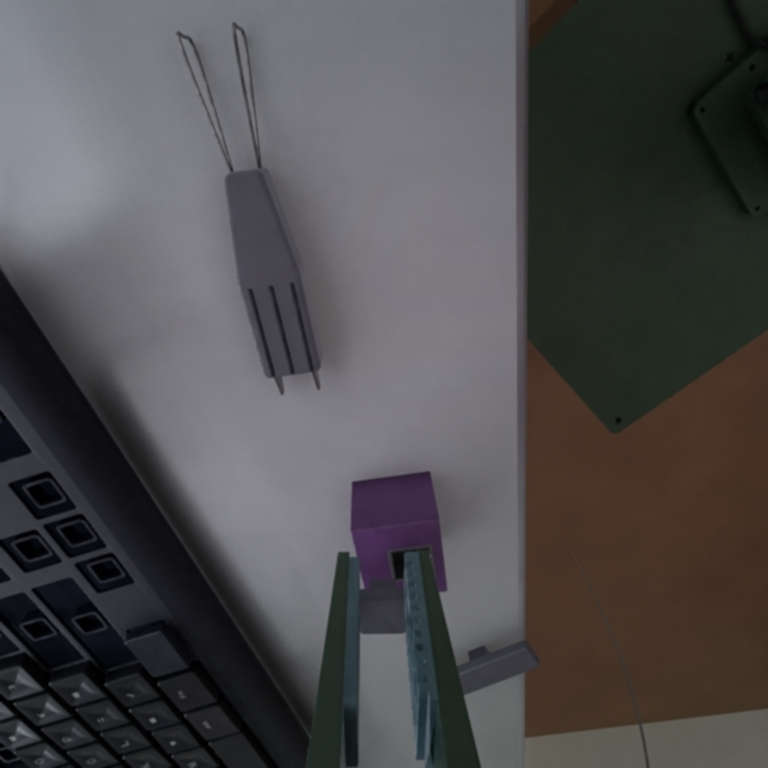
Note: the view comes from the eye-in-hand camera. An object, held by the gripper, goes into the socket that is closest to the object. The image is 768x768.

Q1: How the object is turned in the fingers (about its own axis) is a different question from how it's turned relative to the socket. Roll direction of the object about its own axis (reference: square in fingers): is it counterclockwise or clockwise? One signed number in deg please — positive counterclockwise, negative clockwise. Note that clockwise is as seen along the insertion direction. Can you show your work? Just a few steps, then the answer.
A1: Across its leading end, its midline runs from (369,588) to (395,588)
Square in the fingers, that would run from (369,588) to (395,588)
So it's rolled about 0°
=> 0
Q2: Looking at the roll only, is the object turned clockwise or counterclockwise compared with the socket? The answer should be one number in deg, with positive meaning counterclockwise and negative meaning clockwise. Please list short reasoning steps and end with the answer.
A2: Across its leading end, its midline runs from (369,588) to (395,588)
Matched to the socket, that would run from (369,590) to (395,586)
So it's rolled about 9° clockwise
=> -9
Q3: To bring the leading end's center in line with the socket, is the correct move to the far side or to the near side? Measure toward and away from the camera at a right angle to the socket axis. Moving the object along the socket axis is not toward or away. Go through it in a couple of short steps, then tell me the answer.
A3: Leading end at (382,588), socket at (411,563)
Gap along the axis ≈ 8.1 mm
Pushed straight in, it lands at (381,569)
Its miss has a component of 3.1 px to the far side
Scale that way ≈ 2.06 px/mm
Offset = 3.1 / 2.06 = 1.5 mm
=> near side
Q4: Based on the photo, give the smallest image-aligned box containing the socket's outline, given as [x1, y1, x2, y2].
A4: [390, 547, 433, 579]
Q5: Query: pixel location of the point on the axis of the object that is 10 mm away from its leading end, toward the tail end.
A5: (383,614)
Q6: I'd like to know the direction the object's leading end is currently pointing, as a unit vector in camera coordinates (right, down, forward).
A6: [-0.03, -0.44, 0.90]
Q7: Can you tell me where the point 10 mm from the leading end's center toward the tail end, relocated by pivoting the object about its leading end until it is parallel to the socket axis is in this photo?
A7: (383,614)
